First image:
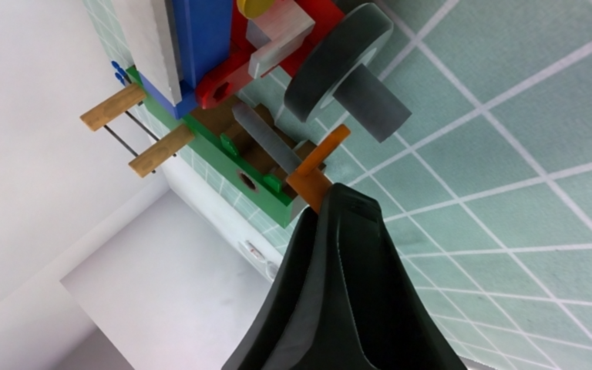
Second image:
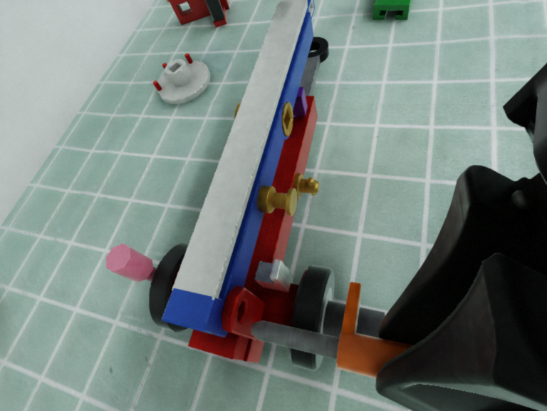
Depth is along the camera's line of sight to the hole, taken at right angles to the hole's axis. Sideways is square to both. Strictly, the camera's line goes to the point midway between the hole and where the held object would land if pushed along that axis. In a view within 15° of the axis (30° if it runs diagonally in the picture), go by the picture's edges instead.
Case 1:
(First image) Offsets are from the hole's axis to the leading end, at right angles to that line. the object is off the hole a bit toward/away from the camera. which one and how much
away, 6.1 mm

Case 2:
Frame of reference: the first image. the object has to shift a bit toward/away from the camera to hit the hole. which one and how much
toward, 6.1 mm
